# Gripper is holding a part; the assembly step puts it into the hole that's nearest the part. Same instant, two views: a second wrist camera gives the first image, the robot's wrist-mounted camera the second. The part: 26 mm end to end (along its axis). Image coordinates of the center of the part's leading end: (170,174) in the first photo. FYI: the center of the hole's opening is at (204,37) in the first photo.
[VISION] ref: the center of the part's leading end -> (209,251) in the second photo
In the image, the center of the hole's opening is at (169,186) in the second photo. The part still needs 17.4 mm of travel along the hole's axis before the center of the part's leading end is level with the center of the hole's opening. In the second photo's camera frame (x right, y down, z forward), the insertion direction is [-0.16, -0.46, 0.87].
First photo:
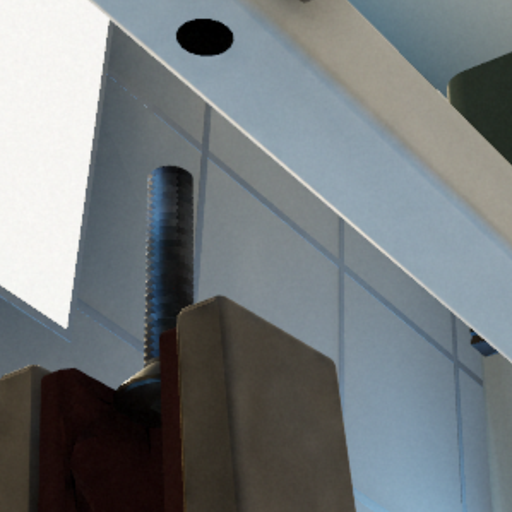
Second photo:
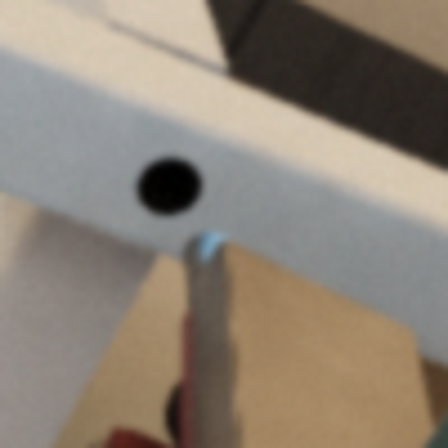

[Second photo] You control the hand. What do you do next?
Tilt the part's rear end 5 degrees right, pivoting on its leading end. Shift the part 2.0 mm left and 2.3 mm to the far side. Then guide it straight in.
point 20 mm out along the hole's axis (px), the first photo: (191,185)
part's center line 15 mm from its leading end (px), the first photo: (169,302)
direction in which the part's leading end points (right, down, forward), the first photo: [0.01, -0.76, 0.65]
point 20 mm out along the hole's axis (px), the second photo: (197,292)
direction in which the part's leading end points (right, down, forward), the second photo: [-0.08, -0.48, 0.88]
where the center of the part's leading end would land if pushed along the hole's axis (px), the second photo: (183,161)
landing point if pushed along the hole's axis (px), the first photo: (183,47)
